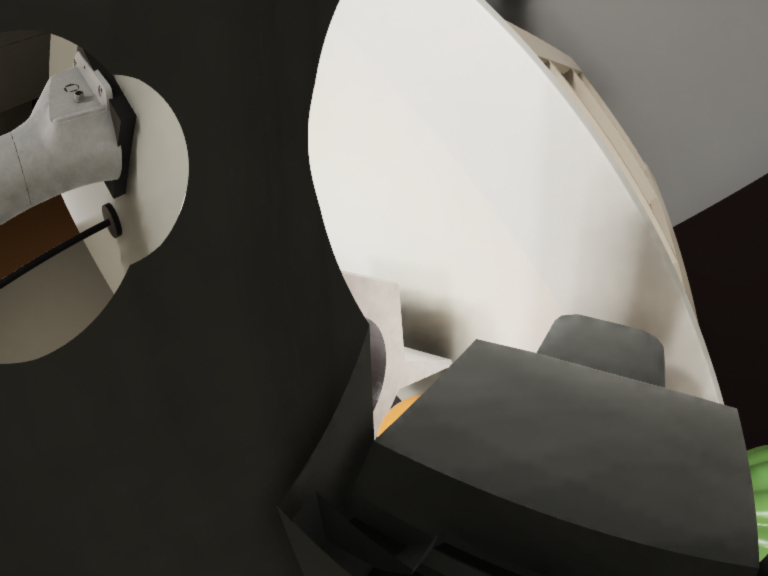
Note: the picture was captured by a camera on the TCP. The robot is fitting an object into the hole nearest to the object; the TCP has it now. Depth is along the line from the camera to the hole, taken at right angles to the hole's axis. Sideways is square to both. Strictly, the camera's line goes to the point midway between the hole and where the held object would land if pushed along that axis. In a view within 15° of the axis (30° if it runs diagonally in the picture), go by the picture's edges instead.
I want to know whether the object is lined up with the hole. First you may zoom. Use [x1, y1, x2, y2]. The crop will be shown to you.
[170, 210, 470, 510]
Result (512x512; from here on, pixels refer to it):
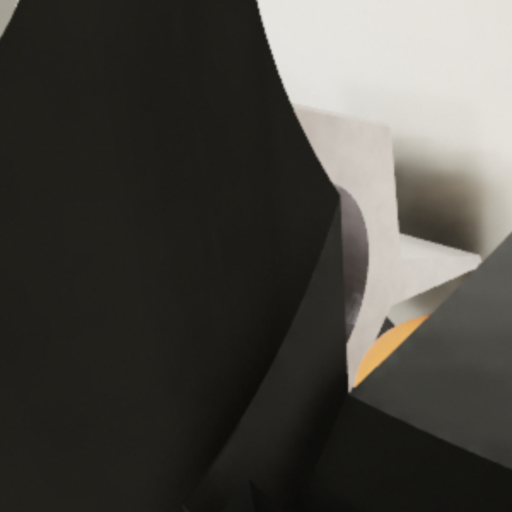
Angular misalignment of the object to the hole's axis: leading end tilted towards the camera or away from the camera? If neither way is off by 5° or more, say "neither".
neither
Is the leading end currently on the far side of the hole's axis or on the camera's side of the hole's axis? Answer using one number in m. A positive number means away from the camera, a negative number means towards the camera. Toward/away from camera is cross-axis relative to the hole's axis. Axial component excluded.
0.0126
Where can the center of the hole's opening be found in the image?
[300, 305]
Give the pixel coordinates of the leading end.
[365, 368]
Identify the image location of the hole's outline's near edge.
[226, 269]
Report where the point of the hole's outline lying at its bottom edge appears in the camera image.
[251, 420]
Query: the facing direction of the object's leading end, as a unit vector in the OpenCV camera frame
[-0.85, -0.17, 0.51]
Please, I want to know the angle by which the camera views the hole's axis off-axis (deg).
58°
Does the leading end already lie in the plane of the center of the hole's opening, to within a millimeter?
no
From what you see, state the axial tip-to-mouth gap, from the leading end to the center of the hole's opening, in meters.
0.0047 m
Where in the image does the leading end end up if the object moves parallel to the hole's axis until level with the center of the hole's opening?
[335, 355]
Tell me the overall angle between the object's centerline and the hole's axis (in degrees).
1°
